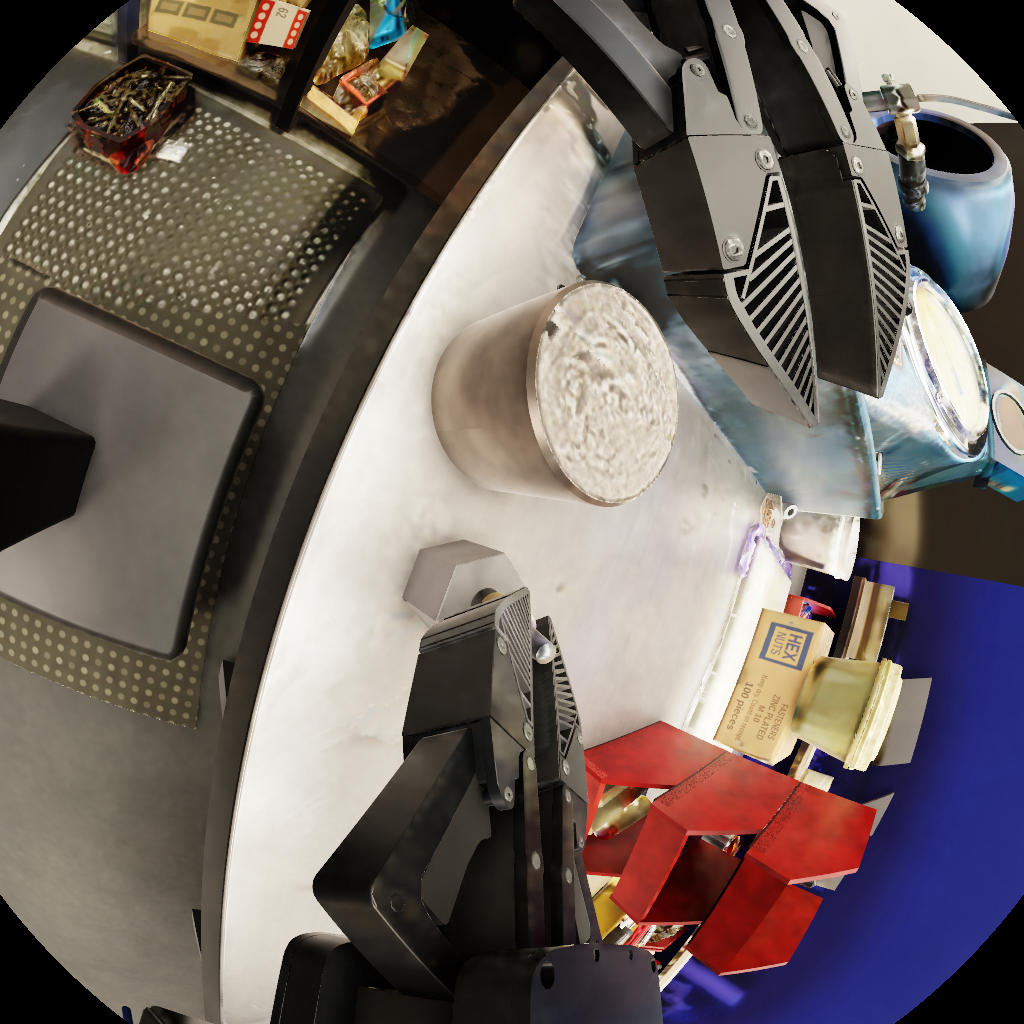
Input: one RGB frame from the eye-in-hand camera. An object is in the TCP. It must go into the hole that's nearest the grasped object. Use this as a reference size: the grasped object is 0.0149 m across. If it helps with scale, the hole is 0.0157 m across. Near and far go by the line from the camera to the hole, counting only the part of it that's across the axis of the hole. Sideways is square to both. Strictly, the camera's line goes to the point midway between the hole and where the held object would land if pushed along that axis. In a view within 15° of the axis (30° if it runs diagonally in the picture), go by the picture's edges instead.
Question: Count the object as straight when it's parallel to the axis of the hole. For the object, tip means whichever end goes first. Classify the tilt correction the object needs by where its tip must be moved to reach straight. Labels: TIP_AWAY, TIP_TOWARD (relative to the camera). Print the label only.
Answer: TIP_TOWARD
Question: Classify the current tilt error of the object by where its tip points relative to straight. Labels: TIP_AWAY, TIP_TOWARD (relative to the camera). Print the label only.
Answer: TIP_AWAY
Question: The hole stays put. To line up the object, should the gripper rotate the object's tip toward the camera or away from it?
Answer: Rotate the tip 7° toward the camera.
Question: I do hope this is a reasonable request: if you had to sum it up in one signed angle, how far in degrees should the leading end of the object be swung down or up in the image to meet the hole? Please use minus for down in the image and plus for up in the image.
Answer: -8°
